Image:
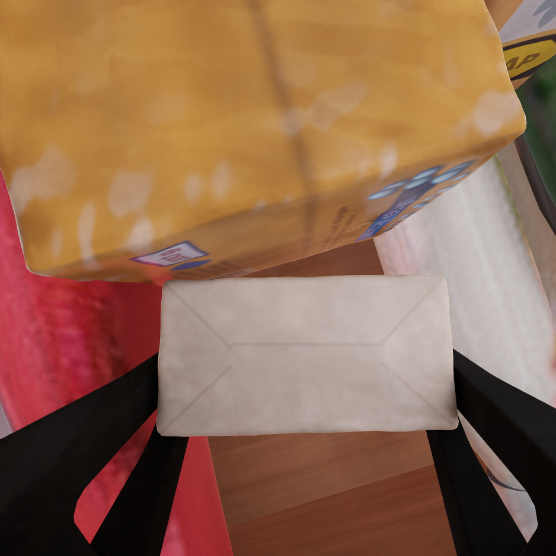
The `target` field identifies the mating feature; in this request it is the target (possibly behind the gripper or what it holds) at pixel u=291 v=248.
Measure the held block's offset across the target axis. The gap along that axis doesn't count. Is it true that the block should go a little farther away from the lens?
No
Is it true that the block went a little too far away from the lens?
Yes
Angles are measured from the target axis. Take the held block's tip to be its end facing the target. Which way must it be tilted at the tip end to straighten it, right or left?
left
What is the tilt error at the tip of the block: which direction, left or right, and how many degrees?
Right, 15°
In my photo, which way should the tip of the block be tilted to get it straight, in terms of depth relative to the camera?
Toward the camera
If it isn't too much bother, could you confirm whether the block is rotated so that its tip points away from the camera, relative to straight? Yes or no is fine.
Yes
